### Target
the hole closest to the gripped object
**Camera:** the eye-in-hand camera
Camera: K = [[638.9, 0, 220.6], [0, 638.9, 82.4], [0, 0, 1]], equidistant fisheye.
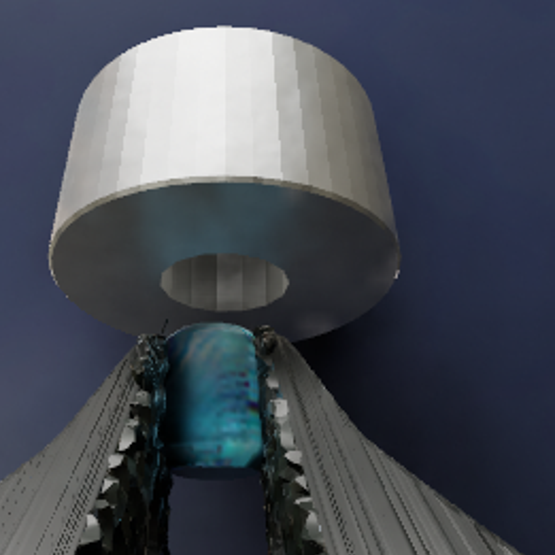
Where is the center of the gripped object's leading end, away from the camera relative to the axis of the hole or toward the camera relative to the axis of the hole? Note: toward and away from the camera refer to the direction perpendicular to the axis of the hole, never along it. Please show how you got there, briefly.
Leading end at (213, 338), hole at (224, 284)
Gap along the axis ≈ 8.8 mm
Pushed straight in, it lands at (214, 290)
Its miss has a component of 5.2 px away from the camera
Scale that way ≈ 2.79 px/mm
Offset = 5.2 / 2.79 = 1.9 mm
=> away
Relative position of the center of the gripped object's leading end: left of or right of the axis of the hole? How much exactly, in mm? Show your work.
Leading end at (213, 338), hole at (224, 284)
Gap along the axis ≈ 8.8 mm
Pushed straight in, it lands at (214, 290)
Its miss has a component of 9.9 px left
Scale that way ≈ 6.13 px/mm
Offset = 9.9 / 6.13 = 1.6 mm
=> left, 1.6 mm
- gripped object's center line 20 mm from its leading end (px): (212, 459)
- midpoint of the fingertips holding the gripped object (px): (213, 363)
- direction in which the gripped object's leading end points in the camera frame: [0.00, -0.69, 0.72]
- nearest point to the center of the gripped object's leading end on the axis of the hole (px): (224, 333)
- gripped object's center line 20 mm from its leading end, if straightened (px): (211, 460)
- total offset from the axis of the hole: 2.5 mm
